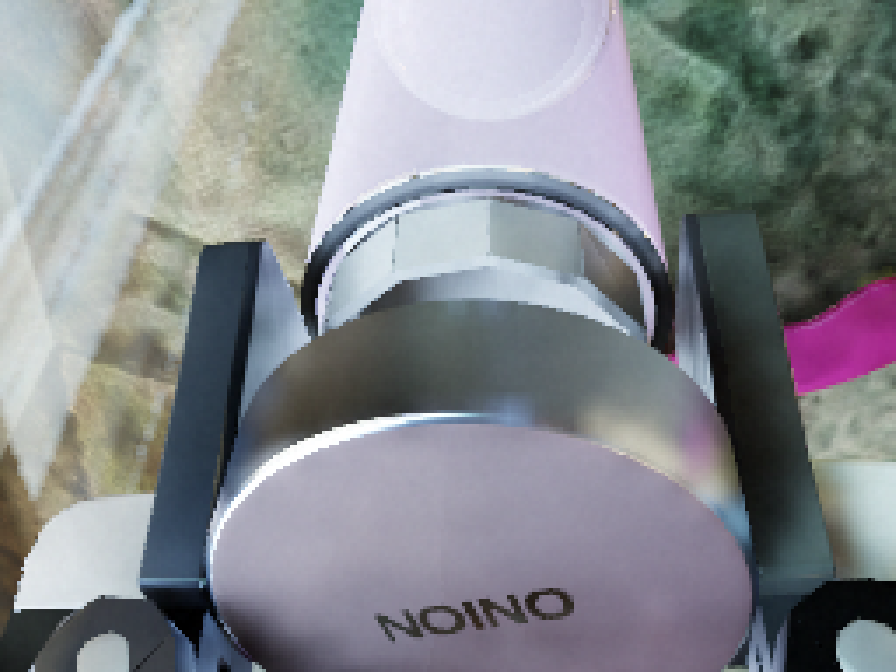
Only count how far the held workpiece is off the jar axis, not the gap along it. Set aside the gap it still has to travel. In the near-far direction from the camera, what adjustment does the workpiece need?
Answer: Move it farther from the camera.
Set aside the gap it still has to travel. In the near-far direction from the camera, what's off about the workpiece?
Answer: It's too near the camera.
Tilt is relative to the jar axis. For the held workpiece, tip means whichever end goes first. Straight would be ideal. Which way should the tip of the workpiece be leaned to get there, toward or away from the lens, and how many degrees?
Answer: Toward the lens, 3°
